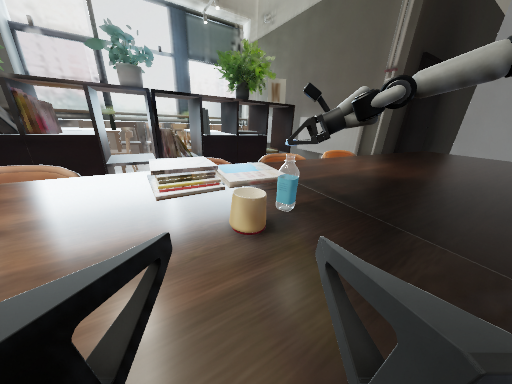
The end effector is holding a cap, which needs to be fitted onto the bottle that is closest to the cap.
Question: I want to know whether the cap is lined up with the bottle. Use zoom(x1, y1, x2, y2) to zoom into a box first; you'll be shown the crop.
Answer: zoom(240, 100, 340, 200)
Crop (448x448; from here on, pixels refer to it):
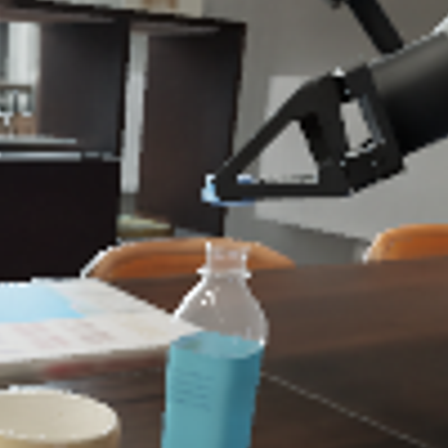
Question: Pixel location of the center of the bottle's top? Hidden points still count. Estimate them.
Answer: x=227, y=246
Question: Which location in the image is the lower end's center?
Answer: x=228, y=201
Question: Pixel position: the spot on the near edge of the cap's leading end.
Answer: x=228, y=204
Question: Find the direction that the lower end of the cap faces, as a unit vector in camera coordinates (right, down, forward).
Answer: [-0.04, 0.94, 0.34]
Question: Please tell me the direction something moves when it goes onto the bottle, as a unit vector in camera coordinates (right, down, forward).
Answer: [-0.04, 0.93, 0.35]
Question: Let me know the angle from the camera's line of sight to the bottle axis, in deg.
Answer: 81°
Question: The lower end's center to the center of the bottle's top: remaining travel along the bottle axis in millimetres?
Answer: Unclear at this size: probably 0 to 56 mm. A closer look would settle it.
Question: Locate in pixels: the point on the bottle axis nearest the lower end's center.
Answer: x=232, y=203
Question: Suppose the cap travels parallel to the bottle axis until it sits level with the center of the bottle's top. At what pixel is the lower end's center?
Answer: x=224, y=245
